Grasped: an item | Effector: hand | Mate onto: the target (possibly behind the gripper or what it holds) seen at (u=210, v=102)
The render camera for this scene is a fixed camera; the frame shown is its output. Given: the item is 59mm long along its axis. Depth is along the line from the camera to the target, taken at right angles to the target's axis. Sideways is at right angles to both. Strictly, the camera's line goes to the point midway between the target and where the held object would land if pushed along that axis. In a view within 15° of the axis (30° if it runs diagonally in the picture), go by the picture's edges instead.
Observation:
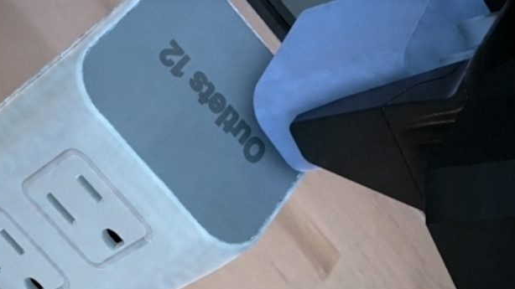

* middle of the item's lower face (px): (306, 88)
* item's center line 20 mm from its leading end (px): (372, 72)
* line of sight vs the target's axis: 47°
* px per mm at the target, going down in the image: 4.3
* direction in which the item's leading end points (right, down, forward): [-0.72, 0.14, 0.68]
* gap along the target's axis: 6.0 mm
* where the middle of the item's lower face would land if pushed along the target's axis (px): (291, 98)
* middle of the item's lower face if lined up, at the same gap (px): (226, 91)

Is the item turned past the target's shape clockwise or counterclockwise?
counterclockwise

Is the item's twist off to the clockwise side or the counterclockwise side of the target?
counterclockwise

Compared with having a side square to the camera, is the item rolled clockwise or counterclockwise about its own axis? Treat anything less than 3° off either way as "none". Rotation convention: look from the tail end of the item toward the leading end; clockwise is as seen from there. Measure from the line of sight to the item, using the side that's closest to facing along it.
counterclockwise

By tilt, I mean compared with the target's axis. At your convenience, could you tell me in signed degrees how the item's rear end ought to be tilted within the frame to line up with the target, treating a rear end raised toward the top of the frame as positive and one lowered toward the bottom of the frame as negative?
+15°

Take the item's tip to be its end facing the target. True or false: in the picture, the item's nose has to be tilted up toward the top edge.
False

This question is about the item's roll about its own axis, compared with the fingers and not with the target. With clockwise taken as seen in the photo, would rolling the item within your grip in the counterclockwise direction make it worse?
Yes

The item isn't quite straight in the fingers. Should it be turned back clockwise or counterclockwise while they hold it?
It should be turned back clockwise, 7 degrees.

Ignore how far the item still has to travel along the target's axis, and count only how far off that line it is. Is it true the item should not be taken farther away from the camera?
Yes
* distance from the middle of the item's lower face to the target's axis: 27.2 mm
